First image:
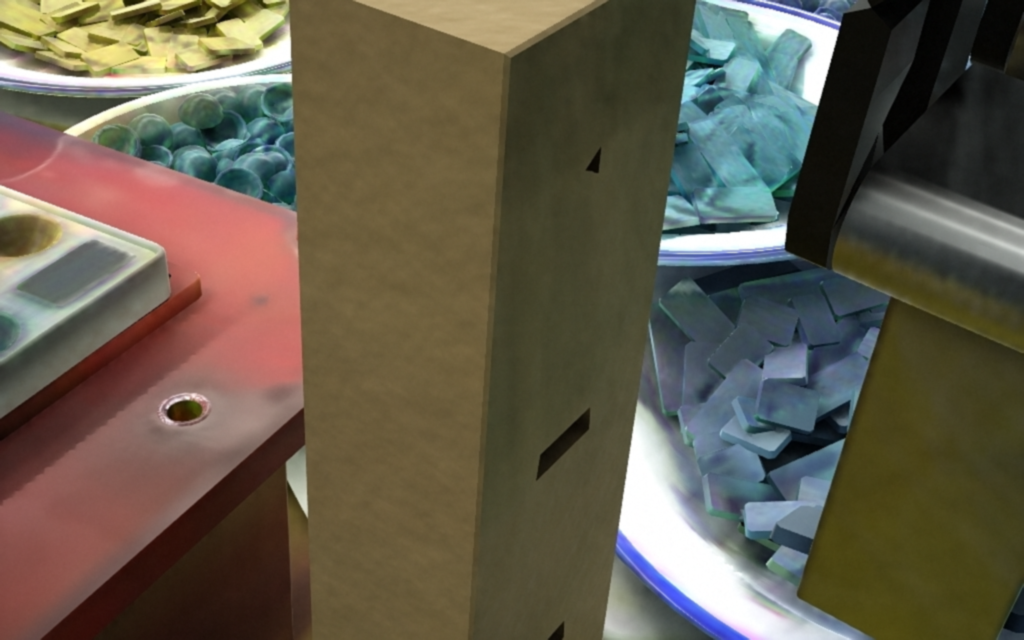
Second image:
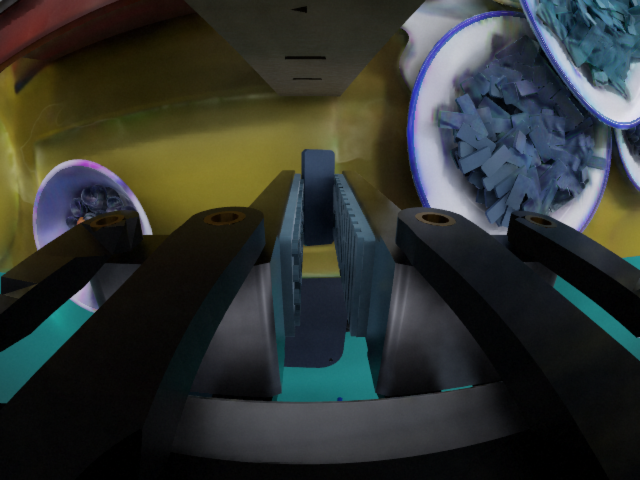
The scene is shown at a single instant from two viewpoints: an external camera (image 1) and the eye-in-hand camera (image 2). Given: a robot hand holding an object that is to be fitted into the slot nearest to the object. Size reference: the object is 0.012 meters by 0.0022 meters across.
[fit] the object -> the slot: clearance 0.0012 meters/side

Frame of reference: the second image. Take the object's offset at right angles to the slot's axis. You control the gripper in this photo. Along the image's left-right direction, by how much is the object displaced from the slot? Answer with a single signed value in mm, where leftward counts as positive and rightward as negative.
-5 mm
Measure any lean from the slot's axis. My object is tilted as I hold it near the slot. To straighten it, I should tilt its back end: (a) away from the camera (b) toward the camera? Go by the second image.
a
